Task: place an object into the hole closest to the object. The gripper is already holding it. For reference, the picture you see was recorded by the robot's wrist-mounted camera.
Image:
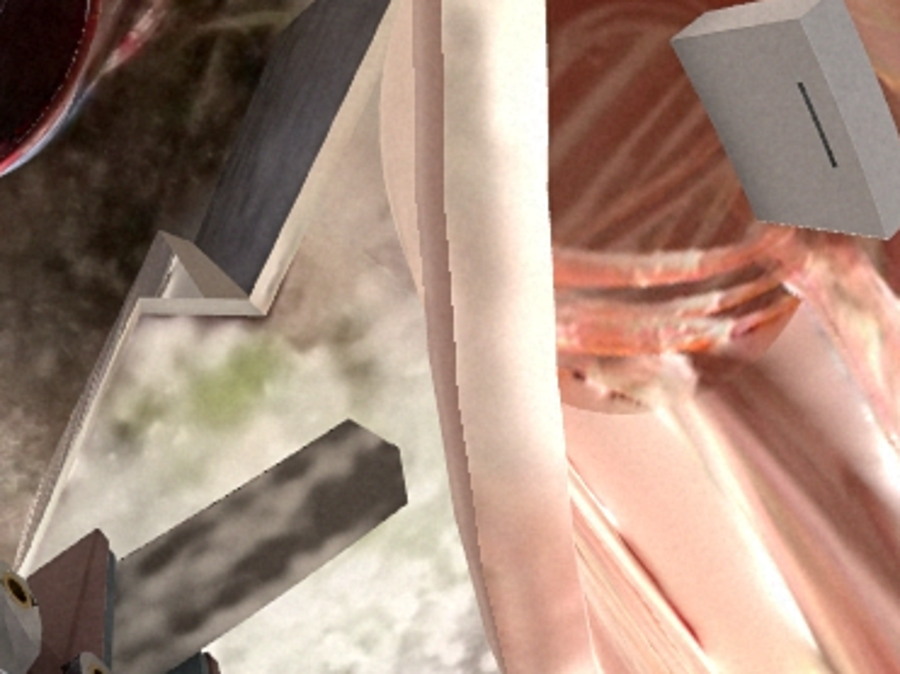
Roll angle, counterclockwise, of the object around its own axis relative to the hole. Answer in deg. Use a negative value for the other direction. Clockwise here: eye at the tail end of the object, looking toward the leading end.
1
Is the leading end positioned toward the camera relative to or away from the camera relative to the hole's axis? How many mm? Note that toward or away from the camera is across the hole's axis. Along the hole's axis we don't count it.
Toward, 2.0 mm
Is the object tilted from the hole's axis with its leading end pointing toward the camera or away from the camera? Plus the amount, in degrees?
Toward, 4 degrees
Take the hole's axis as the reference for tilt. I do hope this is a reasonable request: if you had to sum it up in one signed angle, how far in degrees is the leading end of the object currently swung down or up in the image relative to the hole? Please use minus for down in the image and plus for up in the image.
-2°
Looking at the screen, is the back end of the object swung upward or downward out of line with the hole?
upward
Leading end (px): x=398, y=447
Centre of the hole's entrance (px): x=818, y=125
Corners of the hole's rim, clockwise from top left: x=796, y=82, x=802, y=82, x=838, y=168, x=832, y=168
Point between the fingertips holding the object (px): x=124, y=627
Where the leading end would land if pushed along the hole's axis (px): x=807, y=105
